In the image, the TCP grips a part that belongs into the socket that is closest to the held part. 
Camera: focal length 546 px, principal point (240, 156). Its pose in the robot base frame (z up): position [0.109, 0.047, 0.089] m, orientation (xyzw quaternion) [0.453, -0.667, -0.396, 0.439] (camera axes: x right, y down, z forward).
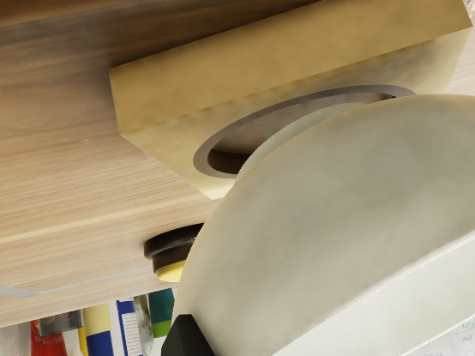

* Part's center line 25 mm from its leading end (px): (345, 219)
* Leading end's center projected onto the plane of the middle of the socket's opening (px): (298, 121)
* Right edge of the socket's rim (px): (404, 110)
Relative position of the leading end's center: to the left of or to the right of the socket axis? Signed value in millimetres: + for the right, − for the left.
-0.6
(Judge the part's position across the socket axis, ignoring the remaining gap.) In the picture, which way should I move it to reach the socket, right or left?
right
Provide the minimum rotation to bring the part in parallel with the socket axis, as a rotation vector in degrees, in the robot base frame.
[-14, -11, 0]
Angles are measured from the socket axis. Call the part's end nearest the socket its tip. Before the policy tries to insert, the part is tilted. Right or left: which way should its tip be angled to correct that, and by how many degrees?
Right, 14 degrees
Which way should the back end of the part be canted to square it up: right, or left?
It should be canted left.
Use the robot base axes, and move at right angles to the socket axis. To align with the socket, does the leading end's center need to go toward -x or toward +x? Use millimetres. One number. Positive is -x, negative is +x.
22.5
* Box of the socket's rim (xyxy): [207, 92, 404, 174]
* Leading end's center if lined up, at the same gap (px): (315, 174)
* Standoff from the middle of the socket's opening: 14.9 mm
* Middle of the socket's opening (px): (305, 139)
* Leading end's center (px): (309, 160)
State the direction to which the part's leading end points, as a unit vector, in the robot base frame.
[-0.19, 0.24, -0.95]
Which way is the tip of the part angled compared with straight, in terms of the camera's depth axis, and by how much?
Away from the camera, 11°
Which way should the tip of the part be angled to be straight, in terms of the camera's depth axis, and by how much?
Toward the camera, 11°
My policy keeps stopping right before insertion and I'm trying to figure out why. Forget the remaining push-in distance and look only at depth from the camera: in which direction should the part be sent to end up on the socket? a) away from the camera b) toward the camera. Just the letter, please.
a
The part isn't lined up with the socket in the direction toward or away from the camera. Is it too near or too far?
Too near
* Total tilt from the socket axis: 18°
